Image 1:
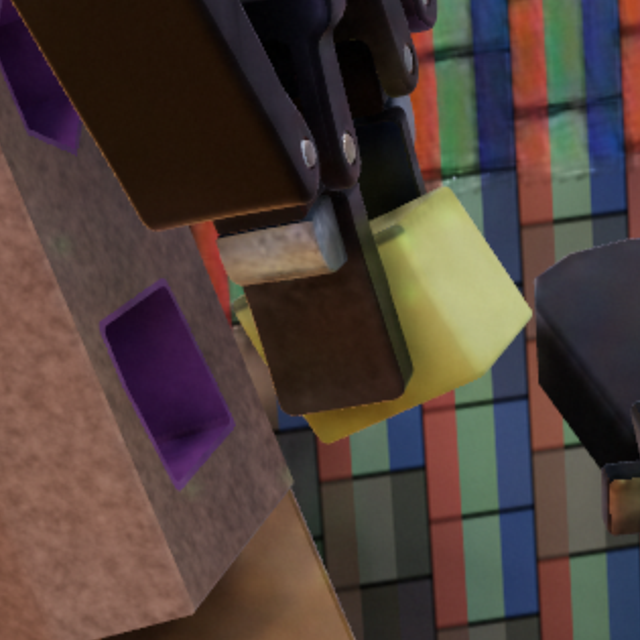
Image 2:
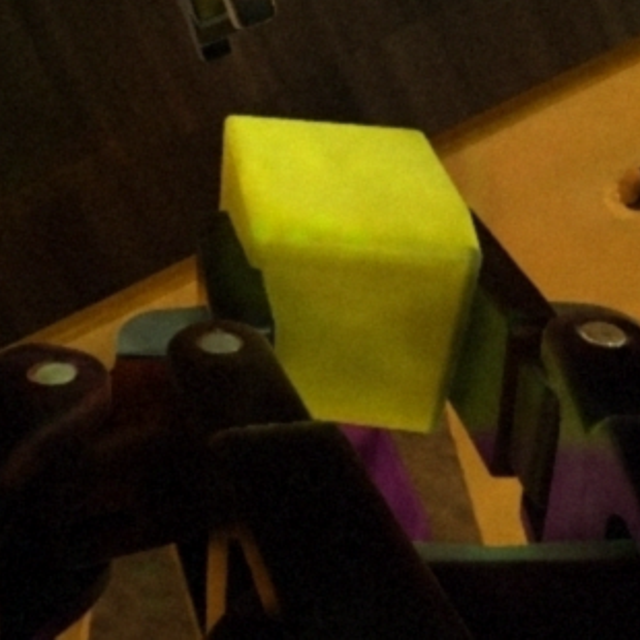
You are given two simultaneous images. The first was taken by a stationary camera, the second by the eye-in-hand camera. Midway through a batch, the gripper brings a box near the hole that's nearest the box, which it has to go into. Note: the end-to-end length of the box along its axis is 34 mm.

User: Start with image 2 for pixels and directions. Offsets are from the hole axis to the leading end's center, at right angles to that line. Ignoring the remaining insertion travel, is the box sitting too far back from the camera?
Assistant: Yes.
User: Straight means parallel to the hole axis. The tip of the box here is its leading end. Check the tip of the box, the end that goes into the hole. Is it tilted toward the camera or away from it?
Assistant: Away from it
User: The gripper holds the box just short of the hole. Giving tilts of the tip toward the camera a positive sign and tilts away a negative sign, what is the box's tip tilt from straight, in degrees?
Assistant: -7.7°
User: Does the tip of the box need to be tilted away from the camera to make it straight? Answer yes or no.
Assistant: no
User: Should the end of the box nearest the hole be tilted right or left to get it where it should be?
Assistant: right
